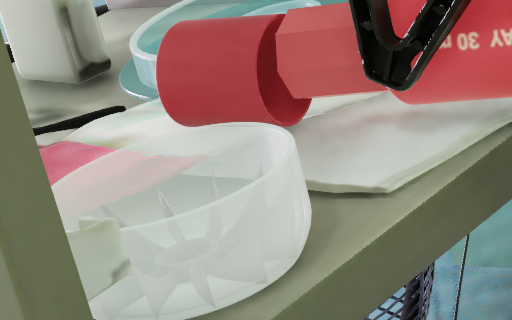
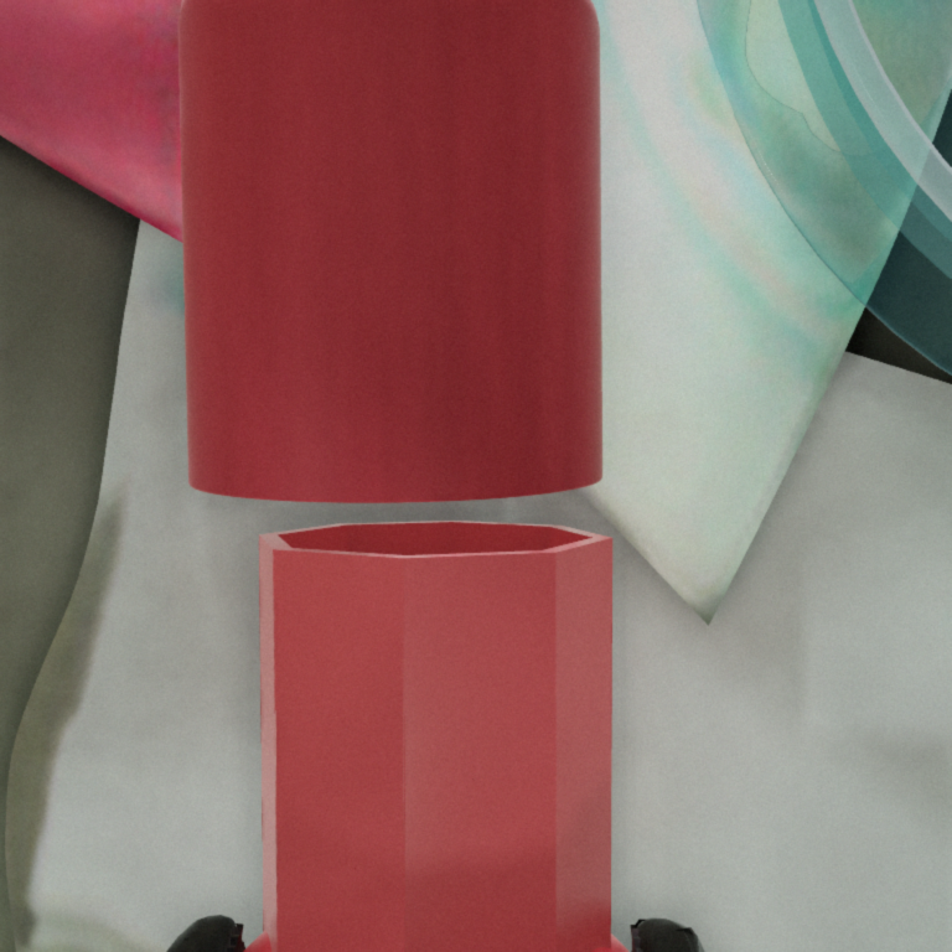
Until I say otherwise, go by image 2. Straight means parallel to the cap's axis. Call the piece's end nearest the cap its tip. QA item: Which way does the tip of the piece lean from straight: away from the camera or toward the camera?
The tip leans 3° away from the camera.

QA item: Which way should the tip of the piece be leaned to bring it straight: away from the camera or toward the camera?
The tip should be leaned 3° toward the camera.

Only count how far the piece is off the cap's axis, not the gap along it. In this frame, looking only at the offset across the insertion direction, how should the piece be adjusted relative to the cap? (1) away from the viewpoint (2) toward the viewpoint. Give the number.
1

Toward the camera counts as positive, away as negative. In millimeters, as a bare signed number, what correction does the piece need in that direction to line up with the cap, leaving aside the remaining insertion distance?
-4.2

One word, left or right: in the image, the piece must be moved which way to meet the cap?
left
